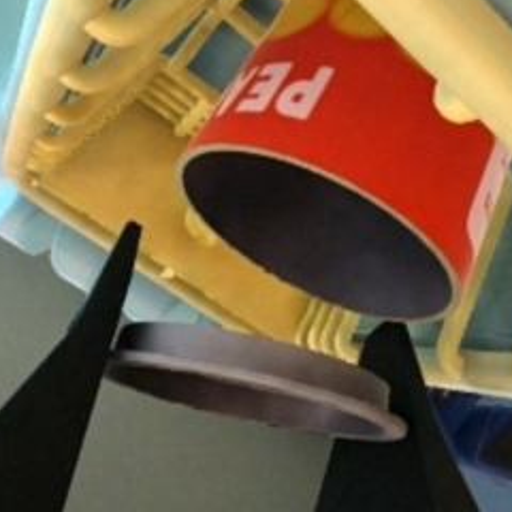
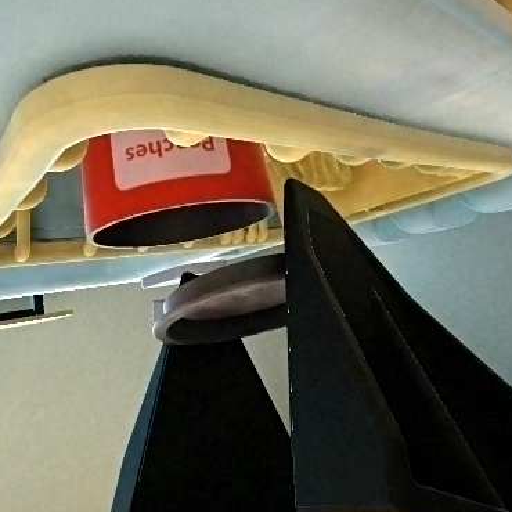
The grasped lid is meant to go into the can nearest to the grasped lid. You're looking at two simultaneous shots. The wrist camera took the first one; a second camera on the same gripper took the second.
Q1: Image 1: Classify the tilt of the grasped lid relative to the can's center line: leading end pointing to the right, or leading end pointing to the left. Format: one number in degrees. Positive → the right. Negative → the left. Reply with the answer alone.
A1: -15

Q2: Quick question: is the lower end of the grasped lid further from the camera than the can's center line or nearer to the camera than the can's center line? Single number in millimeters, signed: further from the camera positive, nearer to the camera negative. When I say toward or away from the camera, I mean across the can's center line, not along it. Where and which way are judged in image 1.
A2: 18.2

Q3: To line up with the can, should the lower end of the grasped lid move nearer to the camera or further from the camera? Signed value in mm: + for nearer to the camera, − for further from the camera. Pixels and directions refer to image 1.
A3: 18.2

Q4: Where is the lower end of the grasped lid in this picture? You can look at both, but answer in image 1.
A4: (254, 364)

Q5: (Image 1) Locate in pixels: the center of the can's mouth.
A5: (310, 243)

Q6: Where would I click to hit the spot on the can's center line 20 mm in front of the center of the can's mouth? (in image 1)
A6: (264, 330)

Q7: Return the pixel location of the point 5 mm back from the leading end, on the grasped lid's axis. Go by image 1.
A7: (248, 388)

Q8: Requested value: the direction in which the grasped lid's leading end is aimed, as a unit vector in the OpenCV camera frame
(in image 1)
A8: [0.20, -0.88, 0.42]

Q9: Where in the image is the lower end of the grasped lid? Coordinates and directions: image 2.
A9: (251, 289)

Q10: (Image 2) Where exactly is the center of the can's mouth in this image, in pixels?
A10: (184, 226)

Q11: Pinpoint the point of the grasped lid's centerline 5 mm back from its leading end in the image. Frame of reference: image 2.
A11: (255, 304)

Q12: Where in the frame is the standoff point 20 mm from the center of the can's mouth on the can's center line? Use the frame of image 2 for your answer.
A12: (194, 287)

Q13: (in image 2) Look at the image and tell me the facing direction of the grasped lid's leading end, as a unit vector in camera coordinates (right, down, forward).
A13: [-0.21, -0.85, 0.49]

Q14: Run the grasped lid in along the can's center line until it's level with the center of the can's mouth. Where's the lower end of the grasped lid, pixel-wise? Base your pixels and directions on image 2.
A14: (237, 218)

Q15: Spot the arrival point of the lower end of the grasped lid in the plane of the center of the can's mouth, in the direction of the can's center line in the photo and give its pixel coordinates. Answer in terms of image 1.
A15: (302, 271)

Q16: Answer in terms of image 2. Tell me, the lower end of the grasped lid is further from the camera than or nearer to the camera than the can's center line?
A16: Further
